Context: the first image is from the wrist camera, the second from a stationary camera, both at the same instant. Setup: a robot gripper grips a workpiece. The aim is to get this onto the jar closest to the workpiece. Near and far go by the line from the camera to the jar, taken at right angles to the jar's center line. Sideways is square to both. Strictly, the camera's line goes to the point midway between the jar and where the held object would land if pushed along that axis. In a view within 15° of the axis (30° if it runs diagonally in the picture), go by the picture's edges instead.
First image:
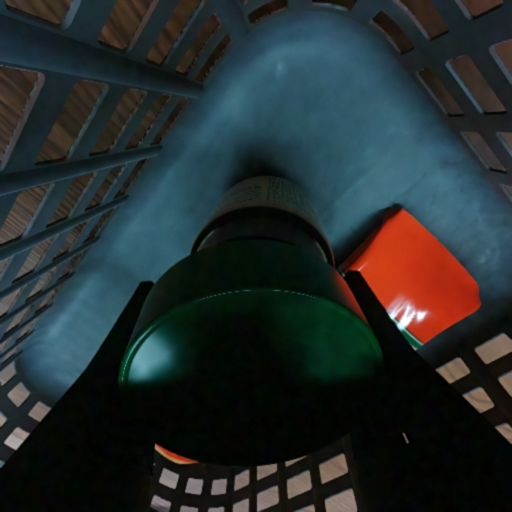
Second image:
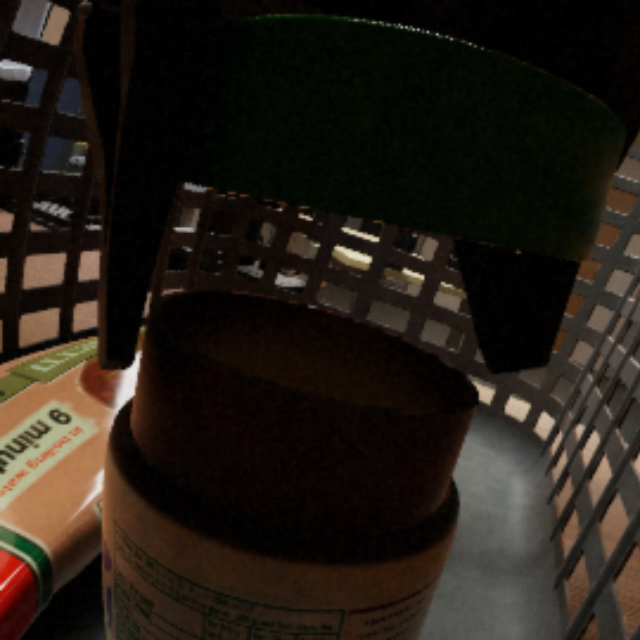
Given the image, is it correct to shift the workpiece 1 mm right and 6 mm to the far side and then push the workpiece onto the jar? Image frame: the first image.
No. Swing the workpiece's back end 8° left, pivoting on its leading end. Then make that move, and guide it straight on.
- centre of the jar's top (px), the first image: (257, 305)
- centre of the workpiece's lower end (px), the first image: (250, 336)
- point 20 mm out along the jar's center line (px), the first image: (252, 342)
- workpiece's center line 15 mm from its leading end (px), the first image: (253, 376)
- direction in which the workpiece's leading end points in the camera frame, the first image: [-0.06, -0.47, 0.88]
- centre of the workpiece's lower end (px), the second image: (383, 208)
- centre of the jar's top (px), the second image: (318, 341)
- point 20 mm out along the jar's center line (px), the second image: (356, 226)
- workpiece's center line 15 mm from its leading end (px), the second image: (410, 114)
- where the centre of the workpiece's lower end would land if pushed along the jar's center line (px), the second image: (333, 354)
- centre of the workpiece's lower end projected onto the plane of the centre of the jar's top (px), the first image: (256, 291)

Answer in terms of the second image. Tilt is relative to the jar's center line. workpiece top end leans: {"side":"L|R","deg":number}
{"side":"L","deg":7}
